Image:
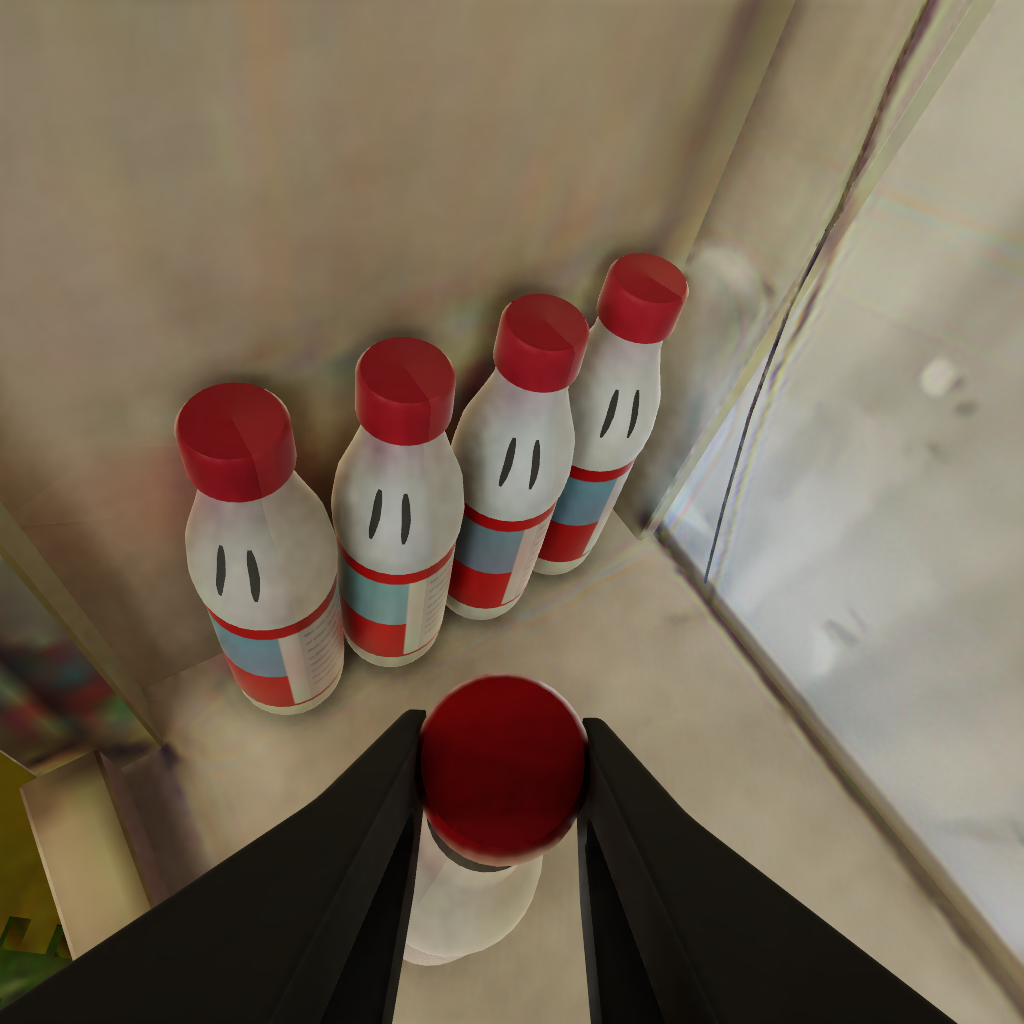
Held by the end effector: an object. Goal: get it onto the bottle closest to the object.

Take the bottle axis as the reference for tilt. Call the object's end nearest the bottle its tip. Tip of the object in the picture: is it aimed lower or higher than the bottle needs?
higher
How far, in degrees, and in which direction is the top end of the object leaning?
8° to the left
